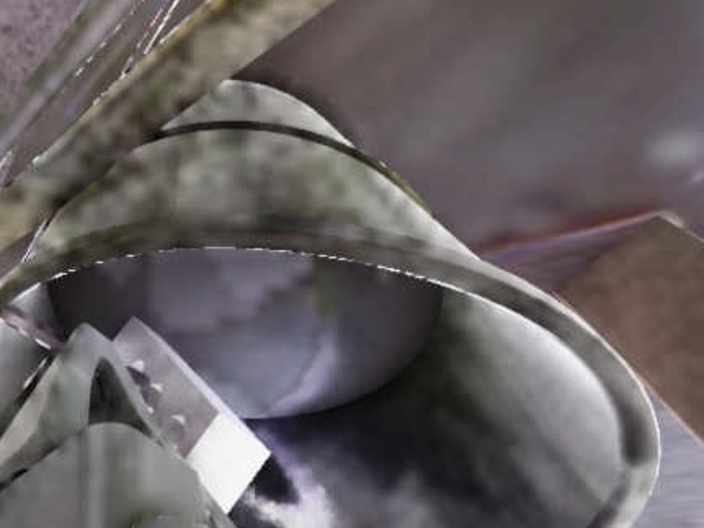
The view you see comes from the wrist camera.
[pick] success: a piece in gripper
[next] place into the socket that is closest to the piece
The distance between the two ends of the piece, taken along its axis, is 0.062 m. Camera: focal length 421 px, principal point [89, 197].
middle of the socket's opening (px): [149, 399]
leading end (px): [139, 391]
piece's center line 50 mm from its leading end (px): [29, 326]
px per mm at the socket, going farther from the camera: 1.4
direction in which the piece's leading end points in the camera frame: [0.74, 0.57, 0.35]
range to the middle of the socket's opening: 17.9 cm
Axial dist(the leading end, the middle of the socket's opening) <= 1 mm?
no
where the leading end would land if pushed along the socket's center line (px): [159, 406]
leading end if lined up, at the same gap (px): [131, 385]
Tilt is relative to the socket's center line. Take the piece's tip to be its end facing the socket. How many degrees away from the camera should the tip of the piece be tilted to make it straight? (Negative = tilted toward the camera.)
-11°
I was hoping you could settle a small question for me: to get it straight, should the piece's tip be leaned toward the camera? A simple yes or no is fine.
Yes
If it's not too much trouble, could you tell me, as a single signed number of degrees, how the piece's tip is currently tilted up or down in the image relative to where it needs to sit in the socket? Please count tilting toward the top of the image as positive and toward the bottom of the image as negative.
+6°
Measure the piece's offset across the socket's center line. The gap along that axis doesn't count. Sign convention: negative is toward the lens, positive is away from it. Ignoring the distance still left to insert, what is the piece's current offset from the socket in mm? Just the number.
-8
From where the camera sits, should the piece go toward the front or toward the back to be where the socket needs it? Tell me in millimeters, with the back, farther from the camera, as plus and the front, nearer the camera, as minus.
+8 mm
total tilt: 13 deg
